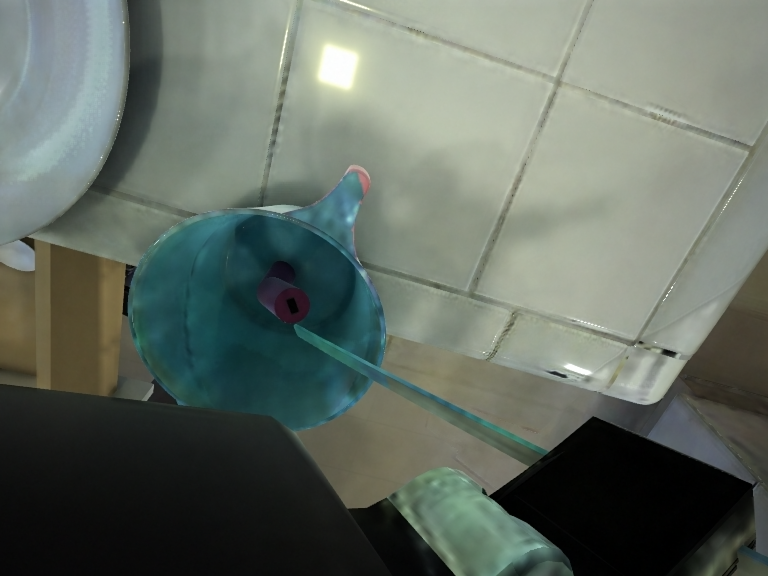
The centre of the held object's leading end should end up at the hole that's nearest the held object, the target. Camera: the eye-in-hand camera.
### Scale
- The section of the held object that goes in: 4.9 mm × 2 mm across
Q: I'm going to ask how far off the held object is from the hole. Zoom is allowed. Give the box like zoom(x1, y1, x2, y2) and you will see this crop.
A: zoom(250, 290, 350, 390)
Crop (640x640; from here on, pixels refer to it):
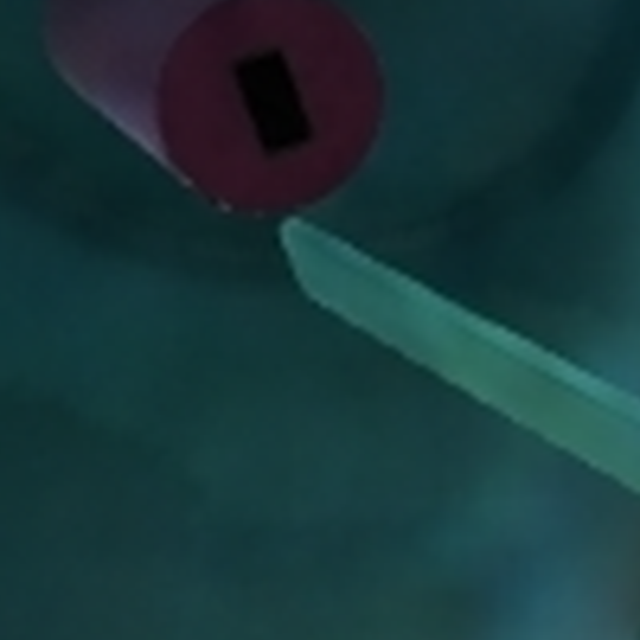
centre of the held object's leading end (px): (298, 254)
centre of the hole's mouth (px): (273, 101)
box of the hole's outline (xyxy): [233, 48, 312, 155]
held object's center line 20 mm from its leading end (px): (440, 326)
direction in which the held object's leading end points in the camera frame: [-0.53, -0.11, 0.84]
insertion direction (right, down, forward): [-0.44, -0.14, 0.89]
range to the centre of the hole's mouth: 18.0 cm
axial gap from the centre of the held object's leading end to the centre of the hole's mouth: 7.8 mm
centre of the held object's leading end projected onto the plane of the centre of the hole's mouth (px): (264, 226)
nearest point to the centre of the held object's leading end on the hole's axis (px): (308, 124)
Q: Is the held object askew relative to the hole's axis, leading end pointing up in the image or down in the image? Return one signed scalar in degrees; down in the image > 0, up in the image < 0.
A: 1
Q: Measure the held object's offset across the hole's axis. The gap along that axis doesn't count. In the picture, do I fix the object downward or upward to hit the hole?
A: Fix it upward in the picture.
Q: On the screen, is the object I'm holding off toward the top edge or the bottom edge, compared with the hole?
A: bottom
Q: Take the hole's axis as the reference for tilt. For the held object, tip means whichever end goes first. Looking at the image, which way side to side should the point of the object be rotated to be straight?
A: Right
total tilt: 6 degrees
